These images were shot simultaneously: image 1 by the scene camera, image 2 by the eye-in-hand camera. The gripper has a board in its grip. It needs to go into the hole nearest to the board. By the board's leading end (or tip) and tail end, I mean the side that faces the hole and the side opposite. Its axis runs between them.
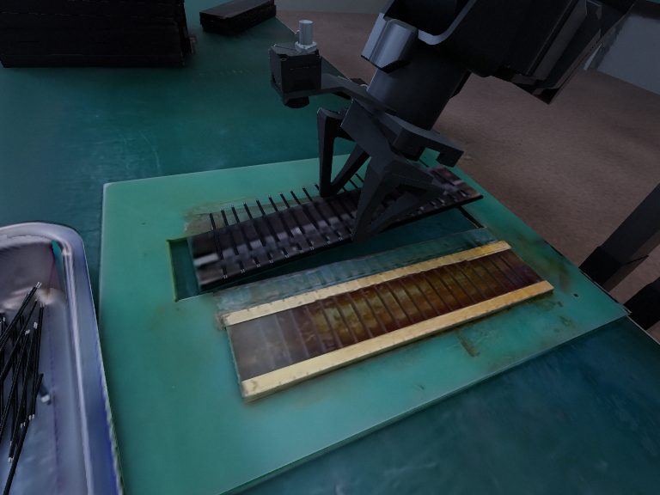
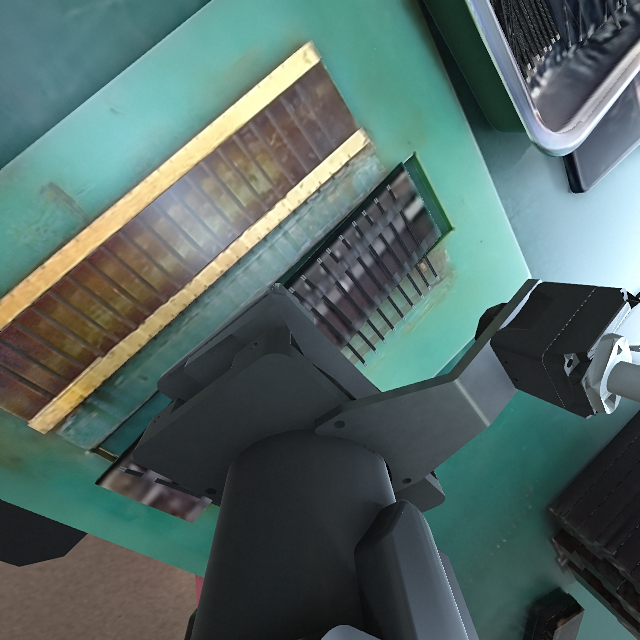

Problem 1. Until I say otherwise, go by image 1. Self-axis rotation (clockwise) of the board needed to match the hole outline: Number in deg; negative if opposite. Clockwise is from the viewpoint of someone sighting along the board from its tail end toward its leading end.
2
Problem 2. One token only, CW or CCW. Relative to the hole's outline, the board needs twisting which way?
CW
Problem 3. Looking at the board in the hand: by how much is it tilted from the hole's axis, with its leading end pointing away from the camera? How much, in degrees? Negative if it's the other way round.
1
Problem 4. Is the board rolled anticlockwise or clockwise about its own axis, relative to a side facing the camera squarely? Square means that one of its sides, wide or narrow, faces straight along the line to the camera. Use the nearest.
anticlockwise
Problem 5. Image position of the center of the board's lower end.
(343, 218)
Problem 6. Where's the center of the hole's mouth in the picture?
(340, 232)
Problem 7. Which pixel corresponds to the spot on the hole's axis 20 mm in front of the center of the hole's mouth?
(343, 216)
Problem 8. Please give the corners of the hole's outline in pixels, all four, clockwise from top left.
(168, 240), (444, 189), (483, 226), (176, 301)
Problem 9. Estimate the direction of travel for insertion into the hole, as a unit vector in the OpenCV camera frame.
[-0.11, 0.71, 0.70]
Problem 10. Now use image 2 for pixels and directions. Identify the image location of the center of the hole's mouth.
(294, 327)
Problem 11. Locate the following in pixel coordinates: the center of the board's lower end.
(299, 334)
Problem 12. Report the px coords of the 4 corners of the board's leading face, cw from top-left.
(399, 162), (439, 234), (192, 520), (95, 480)
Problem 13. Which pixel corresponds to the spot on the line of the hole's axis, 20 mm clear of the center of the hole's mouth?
(301, 335)
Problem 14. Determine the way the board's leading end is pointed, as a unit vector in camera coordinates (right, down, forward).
[-0.43, -0.20, 0.88]
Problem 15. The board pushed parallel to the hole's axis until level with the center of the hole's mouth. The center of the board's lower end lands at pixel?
(293, 326)
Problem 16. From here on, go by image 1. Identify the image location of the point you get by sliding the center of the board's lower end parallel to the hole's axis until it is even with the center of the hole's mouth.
(341, 233)
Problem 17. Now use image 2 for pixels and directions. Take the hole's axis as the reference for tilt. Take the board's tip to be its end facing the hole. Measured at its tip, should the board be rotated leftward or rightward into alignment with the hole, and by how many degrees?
Rightward, 6°
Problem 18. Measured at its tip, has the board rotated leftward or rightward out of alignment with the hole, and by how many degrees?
Leftward, 6°
